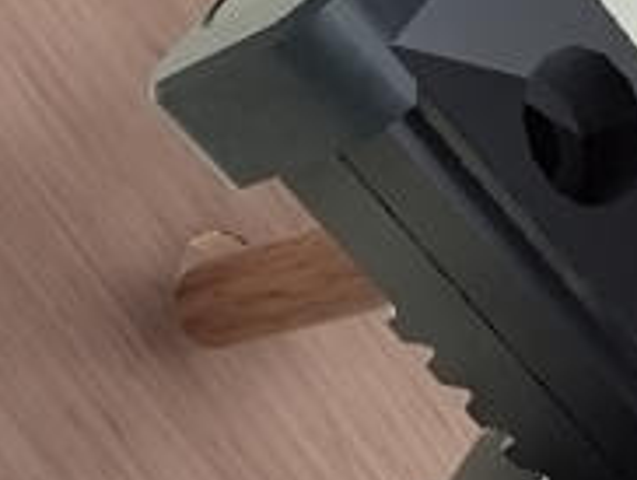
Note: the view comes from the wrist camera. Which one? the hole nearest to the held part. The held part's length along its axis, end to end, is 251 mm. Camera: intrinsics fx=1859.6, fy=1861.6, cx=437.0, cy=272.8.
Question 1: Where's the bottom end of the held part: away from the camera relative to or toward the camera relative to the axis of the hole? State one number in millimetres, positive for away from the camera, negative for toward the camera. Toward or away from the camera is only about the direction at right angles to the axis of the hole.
-8.2
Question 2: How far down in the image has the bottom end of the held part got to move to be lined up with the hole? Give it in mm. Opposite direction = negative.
-3.5
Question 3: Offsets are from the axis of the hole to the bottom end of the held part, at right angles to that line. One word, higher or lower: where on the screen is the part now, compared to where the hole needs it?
lower
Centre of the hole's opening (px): [221, 276]
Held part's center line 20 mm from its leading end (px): [292, 283]
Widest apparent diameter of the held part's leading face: 91 px
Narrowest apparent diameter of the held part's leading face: 78 px
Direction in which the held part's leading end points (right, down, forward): [-0.60, 0.15, 0.79]
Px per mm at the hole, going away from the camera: 6.1
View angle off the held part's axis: 31°
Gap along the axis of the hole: 8.3 mm
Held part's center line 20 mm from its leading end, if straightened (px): [295, 281]
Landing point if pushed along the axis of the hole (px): [180, 315]
